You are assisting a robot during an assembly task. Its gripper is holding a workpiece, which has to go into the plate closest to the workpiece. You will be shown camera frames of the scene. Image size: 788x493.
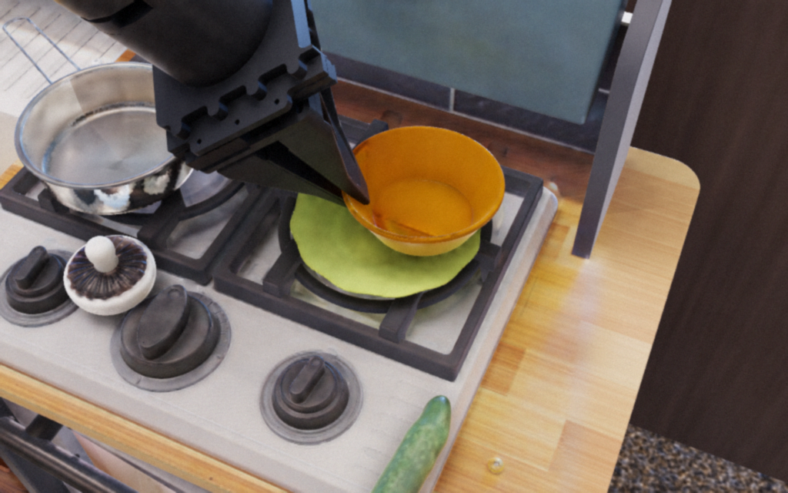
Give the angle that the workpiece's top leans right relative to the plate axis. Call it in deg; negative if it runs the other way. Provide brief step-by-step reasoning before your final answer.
Leading end at [422, 218]
20 mm back along its center line: [422, 189]
If it were straight, that would be at [423, 191]
The difference has a component of 0.6 px left
At about 2.05 px/mm, that's 0.6 / 2.05 = 0.3 mm
Its top leans asin(0.3 / 20) = 1° that way, so its leading end points right
So: -1
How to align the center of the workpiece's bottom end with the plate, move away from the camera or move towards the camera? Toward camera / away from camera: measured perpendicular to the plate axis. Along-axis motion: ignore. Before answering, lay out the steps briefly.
Leading end at [422, 218], plate at [391, 216]
Gap along the axis ≈ 5.0 mm
Pushed straight in, it lands at [422, 224]
Its miss has a component of 8.2 px towards the camera
Scale that way ≈ 1.49 px/mm
Offset = 8.2 / 1.49 = 5.5 mm
So: away
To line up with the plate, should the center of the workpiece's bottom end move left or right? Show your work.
Leading end at [422, 218], plate at [391, 216]
Gap along the axis ≈ 5.0 mm
Pushed straight in, it lands at [422, 224]
Its miss has a component of 31.0 px right
Scale that way ≈ 1.95 px/mm
Offset = 31.0 / 1.95 = 15.9 mm
So: left
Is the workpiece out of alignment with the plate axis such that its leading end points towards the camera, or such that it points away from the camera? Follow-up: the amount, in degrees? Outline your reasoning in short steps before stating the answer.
If it were straight, the workpiece would be seen about 41° from end-on
It's seen about 45° from end-on
Its top leans 45 - 41 = 4° away from the camera, so its leading end points towards the camera
So: towards, 4°
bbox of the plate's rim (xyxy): [313, 160, 468, 278]
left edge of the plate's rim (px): [313, 215]
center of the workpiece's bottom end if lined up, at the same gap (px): [391, 209]
